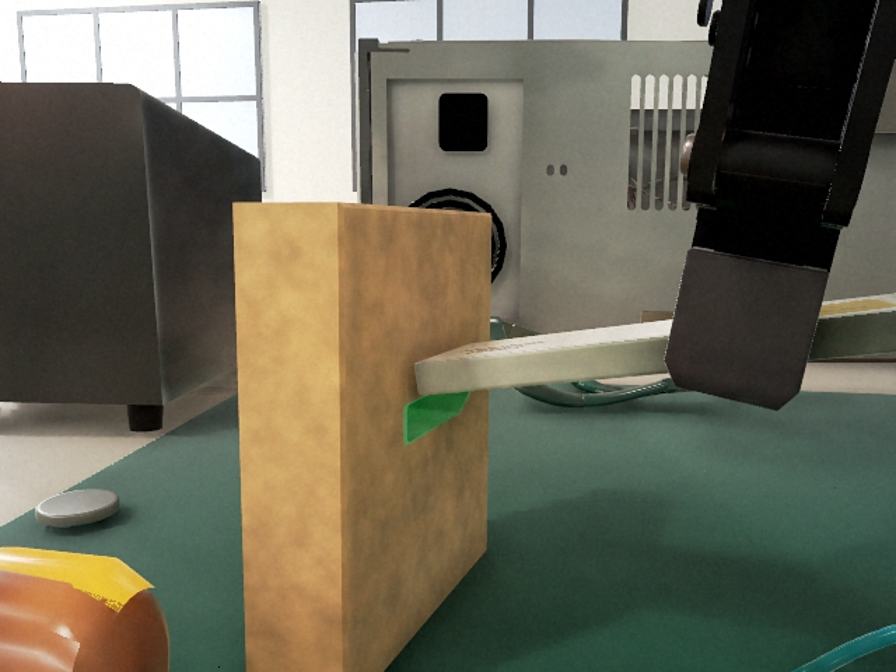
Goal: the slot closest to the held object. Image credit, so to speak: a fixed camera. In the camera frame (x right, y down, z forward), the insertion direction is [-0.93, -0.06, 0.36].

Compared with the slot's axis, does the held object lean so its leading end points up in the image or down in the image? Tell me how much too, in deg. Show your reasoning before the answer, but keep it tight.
Leading end at [449, 365]
50 mm back along its center line: [723, 336]
If it were straight, that would be at [726, 387]
The difference has a component of 48.9 px up in the image
At about 6.0 px/mm, that's 48.9 / 6.0 = 8.2 mm
Its back end leans asin(8.2 / 50) = 9° that way, so its leading end points down in the image
So: down, 9 deg
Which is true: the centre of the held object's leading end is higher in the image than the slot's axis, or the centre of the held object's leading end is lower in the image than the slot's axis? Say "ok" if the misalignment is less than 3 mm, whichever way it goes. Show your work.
Leading end at [449, 365], slot at [440, 406]
Gap along the axis ≈ 2.5 mm
Pushed straight in, it lands at [437, 365]
Its miss has a component of 40.7 px up in the image
Scale that way ≈ 5.15 px/mm
Offset = 40.7 / 5.15 = 7.9 mm
So: higher
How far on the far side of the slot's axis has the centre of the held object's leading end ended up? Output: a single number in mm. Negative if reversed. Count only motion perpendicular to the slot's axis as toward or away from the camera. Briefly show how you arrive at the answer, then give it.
Leading end at [449, 365], slot at [440, 406]
Gap along the axis ≈ 2.5 mm
Pushed straight in, it lands at [437, 365]
Its miss has a component of 6.6 px closer to the camera
Scale that way ≈ 1.89 px/mm
Offset = 6.6 / 1.89 = 3.5 mm
So: -3.5
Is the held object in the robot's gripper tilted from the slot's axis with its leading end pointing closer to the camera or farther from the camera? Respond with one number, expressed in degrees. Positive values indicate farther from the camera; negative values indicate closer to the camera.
4
